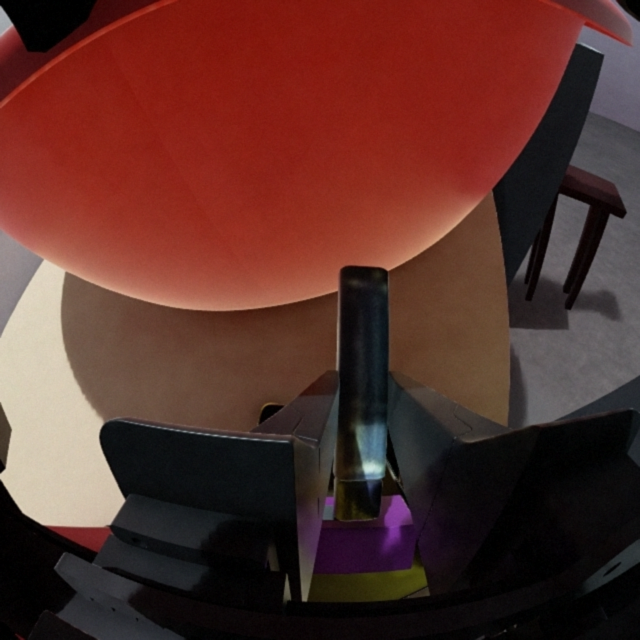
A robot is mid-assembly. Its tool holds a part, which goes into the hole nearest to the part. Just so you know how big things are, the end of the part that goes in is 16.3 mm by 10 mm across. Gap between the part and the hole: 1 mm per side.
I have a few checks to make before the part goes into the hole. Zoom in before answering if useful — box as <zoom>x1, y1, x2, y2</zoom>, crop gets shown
<zoom>210, 330, 440, 560</zoom>
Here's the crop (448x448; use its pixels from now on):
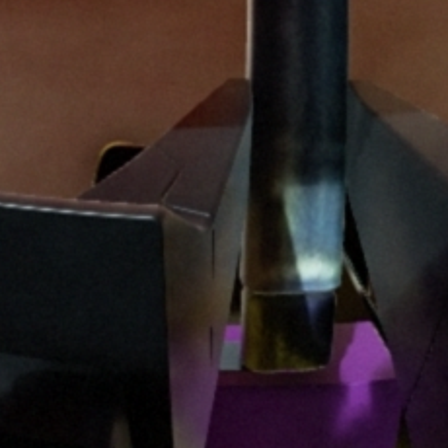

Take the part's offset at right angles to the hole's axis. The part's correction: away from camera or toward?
Away from the camera.

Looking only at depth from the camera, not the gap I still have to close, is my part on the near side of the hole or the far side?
It's on the near side.

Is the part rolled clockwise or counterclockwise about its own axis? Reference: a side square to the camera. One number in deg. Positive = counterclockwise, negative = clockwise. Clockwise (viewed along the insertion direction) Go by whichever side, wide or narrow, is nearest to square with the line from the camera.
11

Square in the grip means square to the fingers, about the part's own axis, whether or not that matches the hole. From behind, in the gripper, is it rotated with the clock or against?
against

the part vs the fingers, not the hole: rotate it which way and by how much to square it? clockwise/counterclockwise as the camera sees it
clockwise, 5°

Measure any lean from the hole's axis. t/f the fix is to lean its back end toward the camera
true

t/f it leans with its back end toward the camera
false
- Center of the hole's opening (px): [248, 355]
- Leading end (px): [284, 362]
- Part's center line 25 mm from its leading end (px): [291, 239]
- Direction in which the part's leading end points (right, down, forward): [-0.03, 0.99, -0.16]
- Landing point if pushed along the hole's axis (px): [283, 380]
